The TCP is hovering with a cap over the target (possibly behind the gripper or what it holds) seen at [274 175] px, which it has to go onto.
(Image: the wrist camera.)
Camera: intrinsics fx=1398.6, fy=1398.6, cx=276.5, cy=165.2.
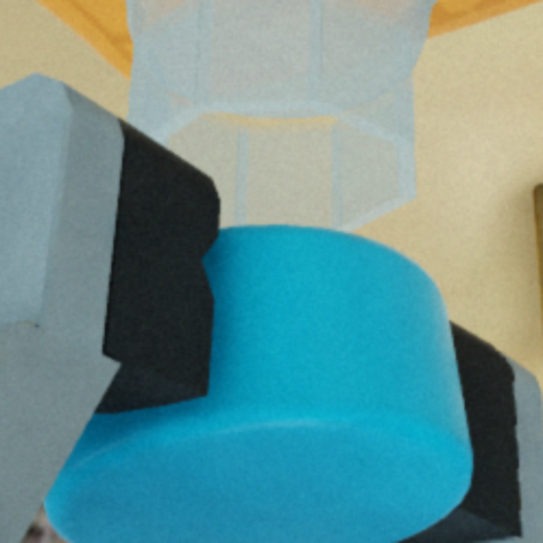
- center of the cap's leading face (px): (245, 323)
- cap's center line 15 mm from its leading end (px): (261, 509)
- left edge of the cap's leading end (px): (44, 335)
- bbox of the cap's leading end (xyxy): [45, 218, 443, 406]
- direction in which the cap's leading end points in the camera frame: [-0.09, -0.83, 0.56]
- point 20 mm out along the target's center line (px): (266, 400)
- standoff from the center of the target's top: 15 mm
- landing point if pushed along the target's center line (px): (252, 154)

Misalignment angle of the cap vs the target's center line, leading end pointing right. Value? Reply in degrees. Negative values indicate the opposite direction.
-6

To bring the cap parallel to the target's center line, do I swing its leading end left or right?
right

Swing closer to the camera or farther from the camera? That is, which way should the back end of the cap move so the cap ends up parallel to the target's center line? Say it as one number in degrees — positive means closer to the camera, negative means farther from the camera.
-5

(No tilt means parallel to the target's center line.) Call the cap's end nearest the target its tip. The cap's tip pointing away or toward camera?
away

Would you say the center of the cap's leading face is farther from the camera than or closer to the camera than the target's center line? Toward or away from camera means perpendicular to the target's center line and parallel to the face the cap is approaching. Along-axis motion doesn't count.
closer

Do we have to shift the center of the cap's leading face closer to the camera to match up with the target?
no
